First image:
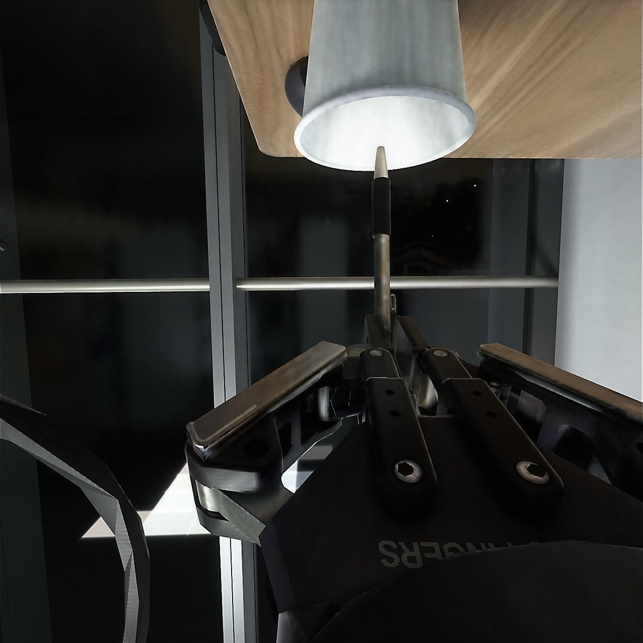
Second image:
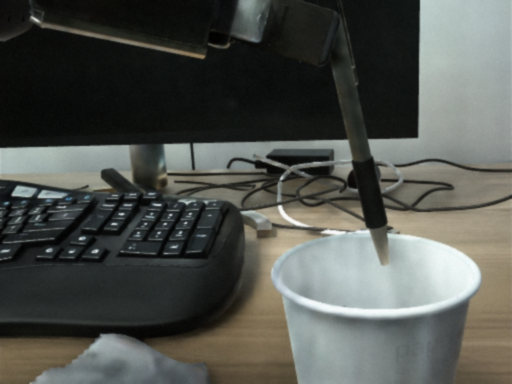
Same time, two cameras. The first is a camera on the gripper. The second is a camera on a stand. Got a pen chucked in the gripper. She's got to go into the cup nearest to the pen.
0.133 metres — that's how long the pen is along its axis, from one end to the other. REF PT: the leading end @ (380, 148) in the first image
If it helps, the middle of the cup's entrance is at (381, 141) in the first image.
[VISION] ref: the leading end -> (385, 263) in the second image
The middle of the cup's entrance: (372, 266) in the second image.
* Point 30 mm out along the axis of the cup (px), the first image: (380, 201)
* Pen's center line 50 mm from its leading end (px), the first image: (381, 239)
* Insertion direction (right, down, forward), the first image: [-0.01, -1.00, -0.09]
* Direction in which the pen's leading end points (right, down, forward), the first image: [0.01, -0.99, 0.12]
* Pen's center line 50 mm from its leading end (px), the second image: (361, 155)
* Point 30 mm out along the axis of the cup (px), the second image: (372, 200)
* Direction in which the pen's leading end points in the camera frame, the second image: [0.26, 0.93, 0.26]
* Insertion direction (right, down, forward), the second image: [0.05, 0.96, 0.27]
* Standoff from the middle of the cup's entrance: 1.1 mm
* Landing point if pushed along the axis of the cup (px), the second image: (385, 265)
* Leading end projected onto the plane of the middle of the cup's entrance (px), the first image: (380, 146)

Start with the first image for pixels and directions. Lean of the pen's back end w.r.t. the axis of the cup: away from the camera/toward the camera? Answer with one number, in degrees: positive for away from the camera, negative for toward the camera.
-12

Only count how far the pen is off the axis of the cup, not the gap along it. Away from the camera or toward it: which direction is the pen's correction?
Toward the camera.

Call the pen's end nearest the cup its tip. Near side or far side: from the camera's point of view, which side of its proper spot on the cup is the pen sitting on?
Far side

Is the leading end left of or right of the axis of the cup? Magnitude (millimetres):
Left, 0.2 mm

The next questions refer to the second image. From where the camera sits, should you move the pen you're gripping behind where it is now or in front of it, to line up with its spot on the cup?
In front

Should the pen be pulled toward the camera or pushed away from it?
pulled
